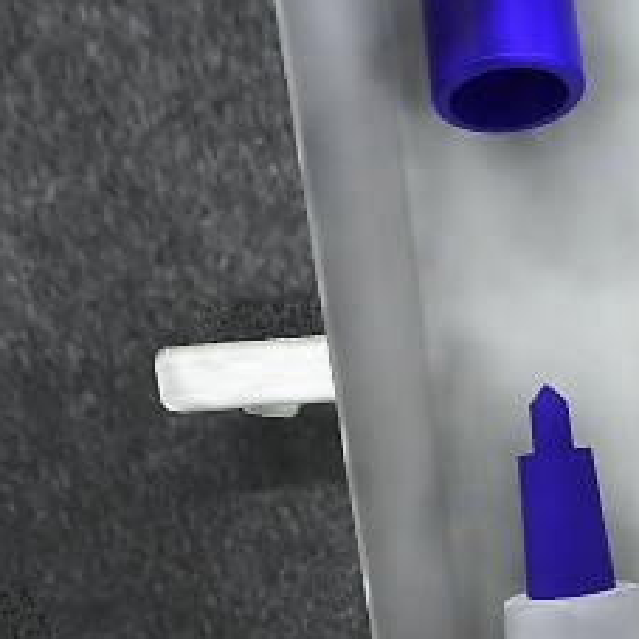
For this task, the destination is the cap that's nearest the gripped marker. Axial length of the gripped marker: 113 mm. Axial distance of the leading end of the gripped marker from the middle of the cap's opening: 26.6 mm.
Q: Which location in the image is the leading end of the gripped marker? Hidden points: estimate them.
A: (545,382)

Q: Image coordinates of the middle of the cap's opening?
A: (509,100)

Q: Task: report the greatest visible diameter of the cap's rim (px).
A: 120 px

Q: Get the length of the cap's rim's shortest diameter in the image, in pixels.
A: 59 px

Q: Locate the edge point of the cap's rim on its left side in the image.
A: (449,107)

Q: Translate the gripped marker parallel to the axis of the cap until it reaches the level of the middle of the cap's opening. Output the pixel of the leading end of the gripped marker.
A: (511,90)

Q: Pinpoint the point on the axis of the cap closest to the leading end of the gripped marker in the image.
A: (543,385)

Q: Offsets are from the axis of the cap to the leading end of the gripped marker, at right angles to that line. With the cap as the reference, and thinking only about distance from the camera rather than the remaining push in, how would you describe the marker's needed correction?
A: Further from the camera
